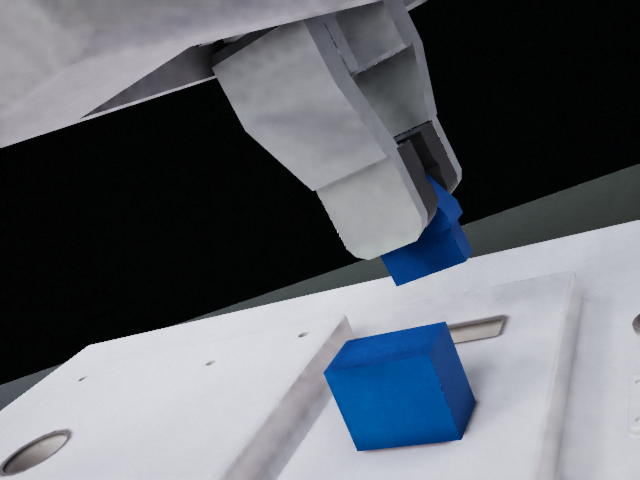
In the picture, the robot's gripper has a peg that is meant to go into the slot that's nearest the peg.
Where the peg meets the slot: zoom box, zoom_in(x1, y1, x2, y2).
zoom_in(330, 180, 530, 380)
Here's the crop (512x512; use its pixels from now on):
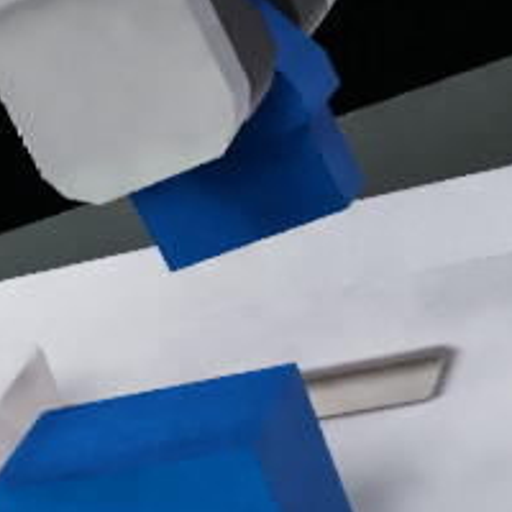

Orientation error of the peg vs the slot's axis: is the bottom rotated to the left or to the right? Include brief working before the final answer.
Bottom at (267, 228)
10 mm back along its center line: (216, 129)
If it were straight, that would be at (228, 125)
The difference has a component of 13.1 px to the left
At about 11.56 px/mm, that's 13.1 / 11.56 = 1.1 mm
Its rear end leans asin(1.1 / 10) = 6° that way, so its bottom points to the right
Final answer: right

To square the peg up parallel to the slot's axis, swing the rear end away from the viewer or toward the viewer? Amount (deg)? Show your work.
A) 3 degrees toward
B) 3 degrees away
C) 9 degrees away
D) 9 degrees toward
If it were straight, the peg would be seen about 72° from end-on
It's seen about 75° from end-on
Its rear end leans 75 - 72 = 3° away from the viewer, so its bottom points toward the viewer
Final answer: A

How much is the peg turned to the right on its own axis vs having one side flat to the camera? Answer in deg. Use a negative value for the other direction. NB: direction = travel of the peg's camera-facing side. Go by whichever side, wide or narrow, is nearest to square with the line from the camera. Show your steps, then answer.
Across its bottom, its midline runs from (180, 260) to (358, 194)
Square to the camera, that would run from (176, 273) to (358, 182)
So it's rolled about 23° to the left
Final answer: -23
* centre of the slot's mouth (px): (329, 393)
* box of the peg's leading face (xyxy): [170, 181, 365, 274]
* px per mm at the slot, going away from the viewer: 4.5
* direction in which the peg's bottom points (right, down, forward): [0.47, 0.87, 0.15]
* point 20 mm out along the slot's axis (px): (255, 193)
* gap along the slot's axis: 16.7 mm
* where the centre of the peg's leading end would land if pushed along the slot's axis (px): (328, 393)
